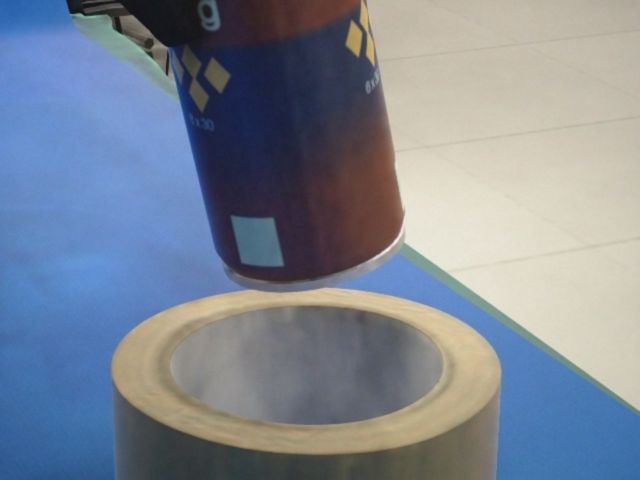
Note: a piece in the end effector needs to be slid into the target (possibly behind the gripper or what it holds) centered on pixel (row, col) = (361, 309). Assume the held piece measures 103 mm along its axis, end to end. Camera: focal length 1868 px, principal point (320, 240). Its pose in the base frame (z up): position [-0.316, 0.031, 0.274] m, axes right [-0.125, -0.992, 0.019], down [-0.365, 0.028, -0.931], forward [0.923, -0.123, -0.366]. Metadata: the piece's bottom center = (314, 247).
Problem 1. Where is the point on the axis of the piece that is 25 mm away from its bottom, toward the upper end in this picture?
(296, 164)

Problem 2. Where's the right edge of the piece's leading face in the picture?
(405, 232)

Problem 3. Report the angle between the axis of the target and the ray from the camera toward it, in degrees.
65

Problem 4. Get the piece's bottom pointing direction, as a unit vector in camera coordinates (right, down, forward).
[0.19, 0.89, 0.42]

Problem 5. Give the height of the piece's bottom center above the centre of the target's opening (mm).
33.9

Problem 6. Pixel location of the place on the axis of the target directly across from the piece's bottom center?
(311, 247)

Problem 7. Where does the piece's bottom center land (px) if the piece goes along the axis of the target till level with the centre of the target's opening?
(311, 361)

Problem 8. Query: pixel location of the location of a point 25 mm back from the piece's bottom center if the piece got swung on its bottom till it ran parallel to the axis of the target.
(315, 160)

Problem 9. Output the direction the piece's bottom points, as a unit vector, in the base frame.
[0.04, -0.21, -0.98]

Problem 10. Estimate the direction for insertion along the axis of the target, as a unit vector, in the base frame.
[0.00, 0.00, -1.00]

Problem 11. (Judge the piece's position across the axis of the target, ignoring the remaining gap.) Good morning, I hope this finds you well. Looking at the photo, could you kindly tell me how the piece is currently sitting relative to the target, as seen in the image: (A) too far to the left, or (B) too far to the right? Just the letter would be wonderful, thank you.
B

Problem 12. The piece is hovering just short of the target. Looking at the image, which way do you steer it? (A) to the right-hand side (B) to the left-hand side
B

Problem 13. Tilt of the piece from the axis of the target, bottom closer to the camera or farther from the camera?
farther

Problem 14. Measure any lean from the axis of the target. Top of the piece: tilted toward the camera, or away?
Toward

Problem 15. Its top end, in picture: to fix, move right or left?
right

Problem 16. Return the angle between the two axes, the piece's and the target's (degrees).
12
